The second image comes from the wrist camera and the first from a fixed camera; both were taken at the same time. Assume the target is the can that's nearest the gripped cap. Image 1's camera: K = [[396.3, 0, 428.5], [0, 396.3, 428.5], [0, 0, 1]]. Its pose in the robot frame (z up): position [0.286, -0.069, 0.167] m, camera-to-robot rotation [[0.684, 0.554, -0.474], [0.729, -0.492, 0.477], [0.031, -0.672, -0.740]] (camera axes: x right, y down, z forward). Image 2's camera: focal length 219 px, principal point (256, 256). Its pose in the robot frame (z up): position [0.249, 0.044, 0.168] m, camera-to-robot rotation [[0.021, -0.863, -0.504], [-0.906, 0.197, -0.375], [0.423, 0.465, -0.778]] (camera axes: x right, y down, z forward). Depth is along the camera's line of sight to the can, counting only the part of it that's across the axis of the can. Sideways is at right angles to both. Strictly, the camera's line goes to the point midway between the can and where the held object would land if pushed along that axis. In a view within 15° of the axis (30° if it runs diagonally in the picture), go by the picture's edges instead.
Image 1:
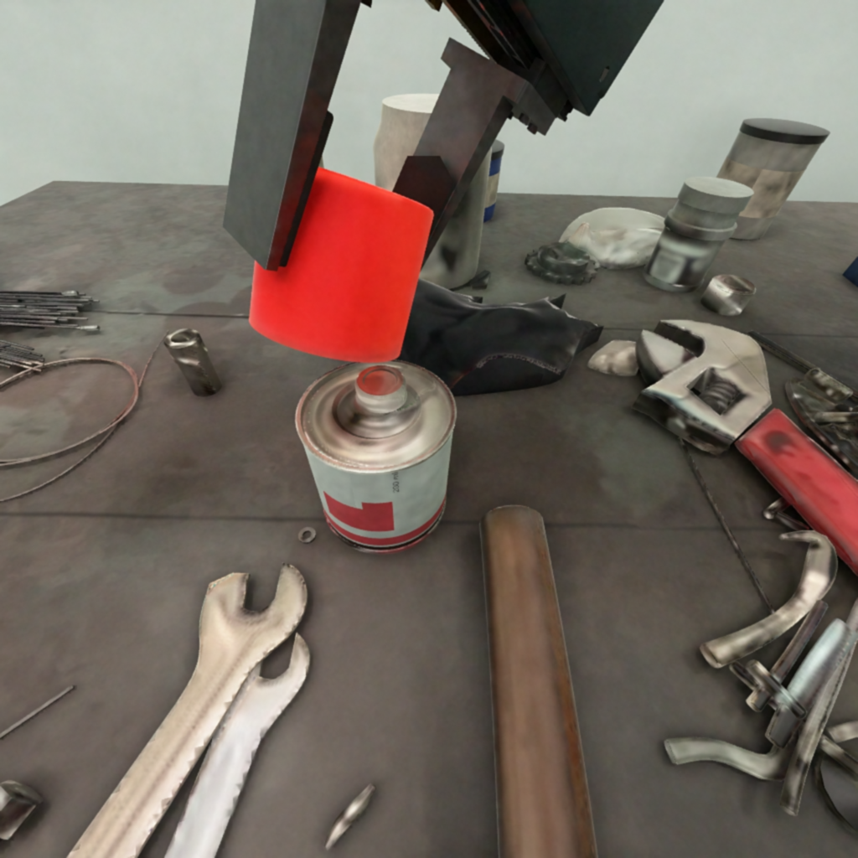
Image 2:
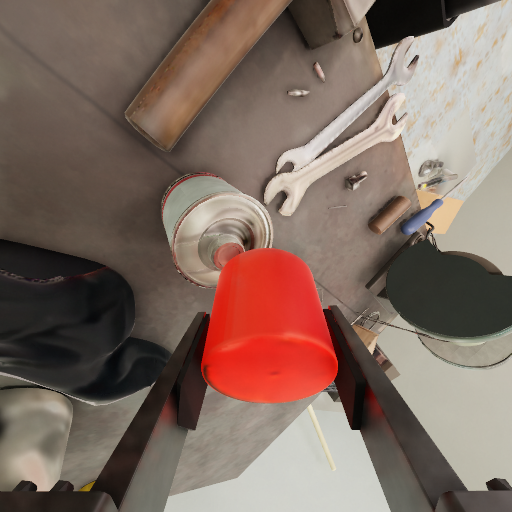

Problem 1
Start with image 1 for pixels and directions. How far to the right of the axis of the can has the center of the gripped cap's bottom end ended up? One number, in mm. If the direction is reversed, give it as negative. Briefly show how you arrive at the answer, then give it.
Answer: Leading end at (329, 334), can at (380, 379)
Gap along the axis ≈ 23.4 mm
Pushed straight on, it lands at (337, 380)
Its miss has a component of 42.4 px left
Scale that way ≈ 2.36 px/mm
Offset = 42.4 / 2.36 = 18.0 mm
=> -18.0

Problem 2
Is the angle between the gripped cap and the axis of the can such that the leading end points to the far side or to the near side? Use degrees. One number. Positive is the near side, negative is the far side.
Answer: +19

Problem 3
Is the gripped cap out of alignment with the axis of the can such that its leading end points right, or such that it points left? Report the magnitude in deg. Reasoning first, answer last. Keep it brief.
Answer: Leading end at (329, 334)
50 mm back along its center line: (354, 188)
If it were straight, that would be at (302, 188)
The difference has a component of 51.5 px right
At about 3.27 px/mm, that's 51.5 / 3.27 = 15.7 mm
Its tail end leans asin(15.7 / 50) = 18° that way, so its leading end points left
=> left, 18 degrees

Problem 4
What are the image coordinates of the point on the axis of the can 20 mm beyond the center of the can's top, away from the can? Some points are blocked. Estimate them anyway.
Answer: (377, 340)

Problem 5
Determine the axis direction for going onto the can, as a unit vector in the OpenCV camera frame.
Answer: [-0.03, 0.67, 0.74]

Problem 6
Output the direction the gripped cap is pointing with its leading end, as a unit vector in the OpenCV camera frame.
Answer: [-0.28, 0.86, 0.42]

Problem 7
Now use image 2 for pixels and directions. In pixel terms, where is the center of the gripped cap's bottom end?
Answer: (265, 287)

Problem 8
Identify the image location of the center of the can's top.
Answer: (229, 256)

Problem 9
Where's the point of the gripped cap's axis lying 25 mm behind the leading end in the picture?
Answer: (266, 322)

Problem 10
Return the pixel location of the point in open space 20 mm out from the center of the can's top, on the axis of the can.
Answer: (241, 273)

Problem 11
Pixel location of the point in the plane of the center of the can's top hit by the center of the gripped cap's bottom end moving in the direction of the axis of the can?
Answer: (249, 267)

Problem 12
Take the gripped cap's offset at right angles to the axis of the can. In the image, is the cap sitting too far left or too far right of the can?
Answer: Right
